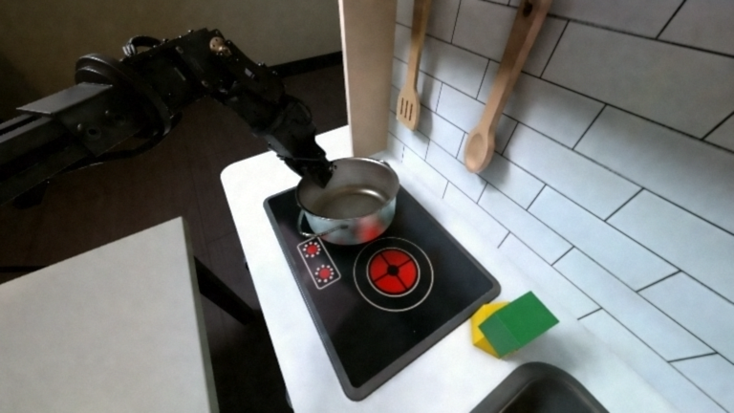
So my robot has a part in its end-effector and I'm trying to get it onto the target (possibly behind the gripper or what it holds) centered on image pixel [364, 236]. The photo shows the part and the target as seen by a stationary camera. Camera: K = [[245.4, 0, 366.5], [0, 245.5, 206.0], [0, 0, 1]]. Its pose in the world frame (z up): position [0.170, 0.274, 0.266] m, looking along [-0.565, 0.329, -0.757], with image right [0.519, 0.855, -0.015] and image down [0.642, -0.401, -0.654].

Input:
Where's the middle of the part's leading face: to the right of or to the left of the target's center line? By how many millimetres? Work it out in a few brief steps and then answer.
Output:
Lower end at (352,215), target at (364,236)
Gap along the axis ≈ 11.4 mm
Pushed straight on, it lands at (352,221)
Its miss has a component of 10.9 px to the left
Scale that way ≈ 0.77 px/mm
Offset = 10.9 / 0.77 = 14.2 mm
Final answer: left, 14.2 mm
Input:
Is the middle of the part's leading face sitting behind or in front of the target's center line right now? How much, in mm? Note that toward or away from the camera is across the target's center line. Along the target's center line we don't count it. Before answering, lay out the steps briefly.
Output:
Lower end at (352,215), target at (364,236)
Gap along the axis ≈ 11.4 mm
Pushed straight on, it lands at (352,221)
Its miss has a component of 16.5 px away from the viewer
Scale that way ≈ 0.62 px/mm
Offset = 16.5 / 0.62 = 26.6 mm
Final answer: behind, 26.6 mm
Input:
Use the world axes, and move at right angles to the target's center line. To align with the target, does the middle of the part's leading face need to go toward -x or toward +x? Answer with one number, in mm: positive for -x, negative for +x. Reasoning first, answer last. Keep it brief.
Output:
Move to the right ≈ 14.2 mm, along [0.45, 0.89, 0.00]
Move away from the viewer ≈ -26.4 mm, along [-0.89, 0.45, 0.00]
x: 14.2 × 0.45 + -26.4 × -0.89 = 29.9 mm
Final answer: -29.9
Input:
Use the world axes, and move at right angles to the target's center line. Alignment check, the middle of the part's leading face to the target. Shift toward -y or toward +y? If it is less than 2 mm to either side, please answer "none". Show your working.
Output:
Move to the right ≈ 14.2 mm, along [0.45, 0.89, 0.00]
Move away from the viewer ≈ -26.4 mm, along [-0.89, 0.45, 0.00]
y: 14.2 × 0.89 + -26.4 × 0.45 = 0.8 mm
Final answer: none
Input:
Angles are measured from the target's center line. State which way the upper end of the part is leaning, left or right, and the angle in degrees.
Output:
Left, 3 degrees
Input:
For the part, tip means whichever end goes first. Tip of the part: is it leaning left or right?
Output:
Right.
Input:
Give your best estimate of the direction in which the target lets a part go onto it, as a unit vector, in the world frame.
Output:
[0.00, 0.00, -1.00]
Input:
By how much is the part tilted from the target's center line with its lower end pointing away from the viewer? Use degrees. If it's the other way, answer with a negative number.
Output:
-8
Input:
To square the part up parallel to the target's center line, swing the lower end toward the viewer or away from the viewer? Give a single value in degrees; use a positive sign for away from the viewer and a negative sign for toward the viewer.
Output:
8
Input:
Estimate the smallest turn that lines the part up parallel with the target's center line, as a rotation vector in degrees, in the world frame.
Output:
[1, 8, 0]
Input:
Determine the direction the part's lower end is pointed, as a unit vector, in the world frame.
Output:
[0.14, -0.02, -0.99]
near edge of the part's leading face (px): (353,244)
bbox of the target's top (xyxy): [266, 158, 496, 391]
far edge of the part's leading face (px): (351,192)
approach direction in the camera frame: [0.01, 0.65, 0.76]
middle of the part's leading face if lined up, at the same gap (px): (364,231)
